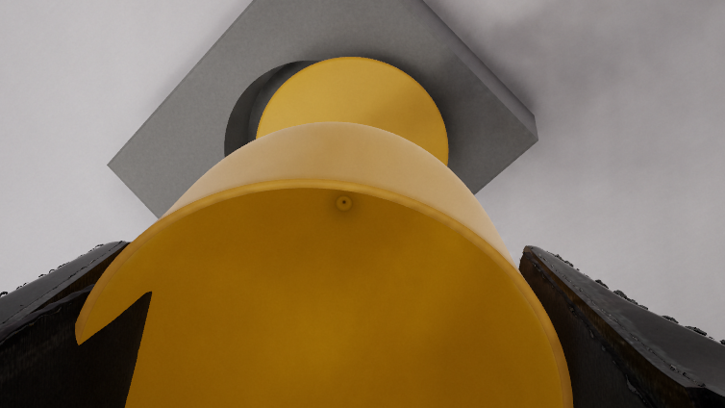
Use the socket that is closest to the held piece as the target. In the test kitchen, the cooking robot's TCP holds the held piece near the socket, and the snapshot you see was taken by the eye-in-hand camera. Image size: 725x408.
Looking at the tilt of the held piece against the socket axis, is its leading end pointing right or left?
Left
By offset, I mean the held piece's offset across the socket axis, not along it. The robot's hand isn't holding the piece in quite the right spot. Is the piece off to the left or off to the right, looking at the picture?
It's off to the right.
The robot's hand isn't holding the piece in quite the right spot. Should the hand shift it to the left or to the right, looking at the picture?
It should shift it to the left.
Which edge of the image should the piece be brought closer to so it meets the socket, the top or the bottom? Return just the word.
bottom
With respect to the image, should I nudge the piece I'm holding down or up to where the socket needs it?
down
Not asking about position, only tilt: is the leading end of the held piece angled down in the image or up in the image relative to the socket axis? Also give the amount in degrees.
Up, 1.3°
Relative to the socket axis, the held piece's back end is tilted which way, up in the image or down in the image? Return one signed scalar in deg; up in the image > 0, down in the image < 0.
-1.3
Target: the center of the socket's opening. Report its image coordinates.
[314, 156]
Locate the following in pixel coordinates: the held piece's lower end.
[351, 152]
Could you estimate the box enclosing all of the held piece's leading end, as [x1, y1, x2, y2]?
[255, 56, 448, 242]
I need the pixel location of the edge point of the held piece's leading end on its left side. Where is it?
[255, 151]
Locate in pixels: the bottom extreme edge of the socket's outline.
[314, 247]
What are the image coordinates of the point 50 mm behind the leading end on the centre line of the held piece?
[345, 193]
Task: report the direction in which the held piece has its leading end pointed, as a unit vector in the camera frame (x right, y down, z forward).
[0.06, -0.24, 0.97]
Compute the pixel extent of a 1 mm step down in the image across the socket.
2.3
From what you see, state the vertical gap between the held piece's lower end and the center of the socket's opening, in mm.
11.7 mm
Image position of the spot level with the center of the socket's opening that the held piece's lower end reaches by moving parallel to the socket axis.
[357, 145]
